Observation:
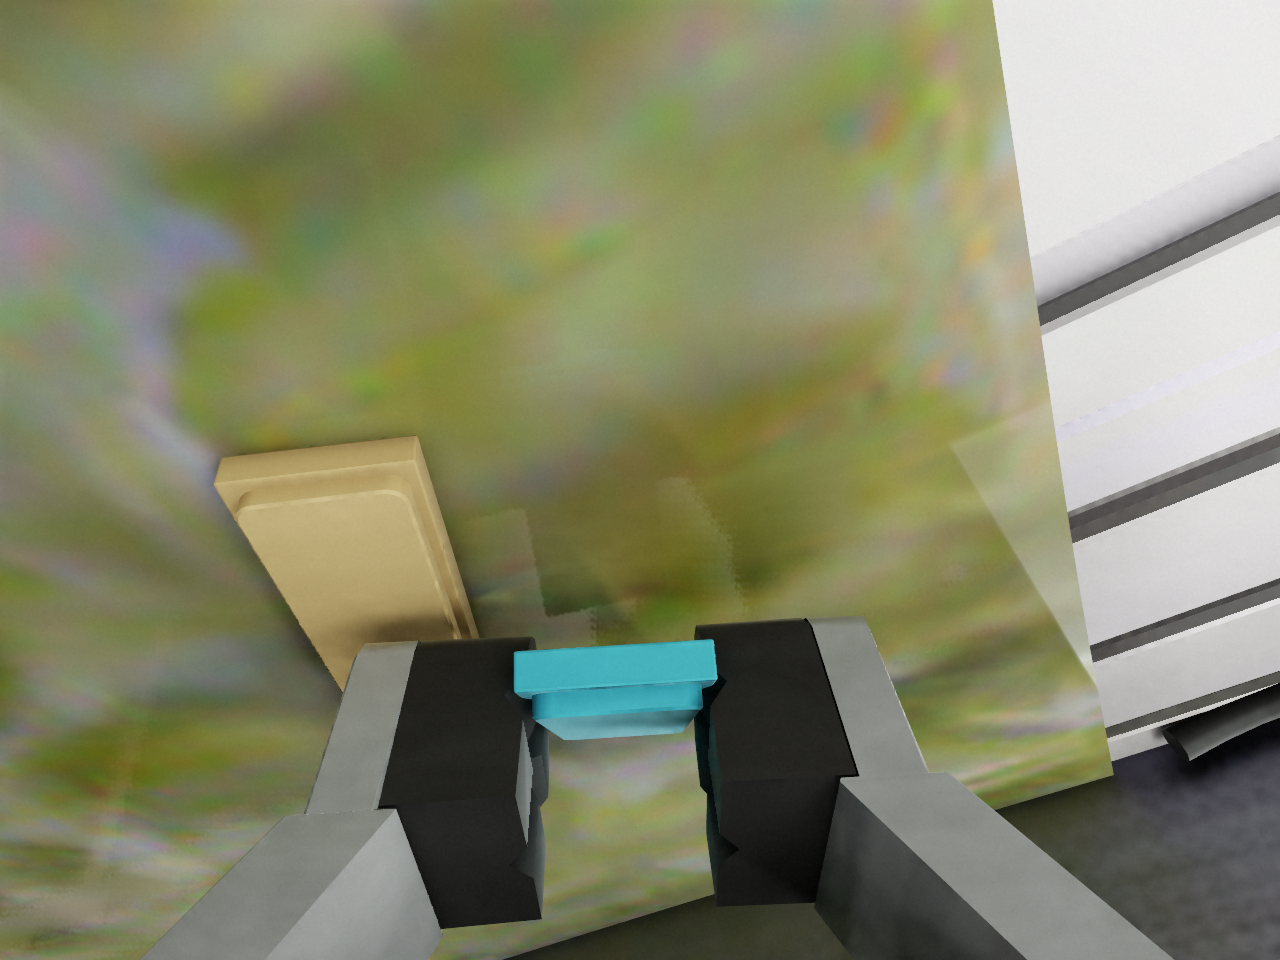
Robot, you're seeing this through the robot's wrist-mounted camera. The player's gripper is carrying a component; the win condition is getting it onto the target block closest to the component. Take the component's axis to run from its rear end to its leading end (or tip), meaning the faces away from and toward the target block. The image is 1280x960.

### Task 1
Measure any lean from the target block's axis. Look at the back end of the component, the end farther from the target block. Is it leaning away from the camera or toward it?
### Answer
Away
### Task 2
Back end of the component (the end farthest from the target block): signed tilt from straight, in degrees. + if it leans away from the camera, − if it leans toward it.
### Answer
21°
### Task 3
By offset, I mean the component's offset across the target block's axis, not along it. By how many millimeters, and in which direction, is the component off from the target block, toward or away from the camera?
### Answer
3.0 mm toward the camera
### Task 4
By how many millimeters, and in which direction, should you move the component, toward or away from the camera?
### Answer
3.0 mm away from the camera
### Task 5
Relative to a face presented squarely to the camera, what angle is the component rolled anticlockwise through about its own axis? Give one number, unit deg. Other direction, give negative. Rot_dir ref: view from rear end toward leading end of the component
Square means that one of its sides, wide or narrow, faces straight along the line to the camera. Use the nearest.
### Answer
1
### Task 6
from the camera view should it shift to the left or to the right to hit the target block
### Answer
to the left
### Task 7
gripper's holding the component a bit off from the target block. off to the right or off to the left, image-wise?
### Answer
to the right
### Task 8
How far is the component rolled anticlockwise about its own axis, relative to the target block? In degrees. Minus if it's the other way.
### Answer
1
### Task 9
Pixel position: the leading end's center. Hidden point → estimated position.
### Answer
[618, 672]
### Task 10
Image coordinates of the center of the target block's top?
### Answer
[388, 648]
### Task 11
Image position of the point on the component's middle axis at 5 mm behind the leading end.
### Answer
[621, 726]
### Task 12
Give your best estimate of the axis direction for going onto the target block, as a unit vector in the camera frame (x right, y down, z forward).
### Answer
[-0.15, -0.73, 0.66]
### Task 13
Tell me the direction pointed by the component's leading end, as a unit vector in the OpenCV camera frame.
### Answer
[-0.06, -0.93, 0.37]
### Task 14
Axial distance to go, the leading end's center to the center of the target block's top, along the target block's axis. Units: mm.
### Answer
6.6 mm
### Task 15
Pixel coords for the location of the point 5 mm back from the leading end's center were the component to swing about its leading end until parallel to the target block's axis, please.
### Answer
[625, 720]
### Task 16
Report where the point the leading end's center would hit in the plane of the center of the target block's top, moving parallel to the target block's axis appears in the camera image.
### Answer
[609, 615]
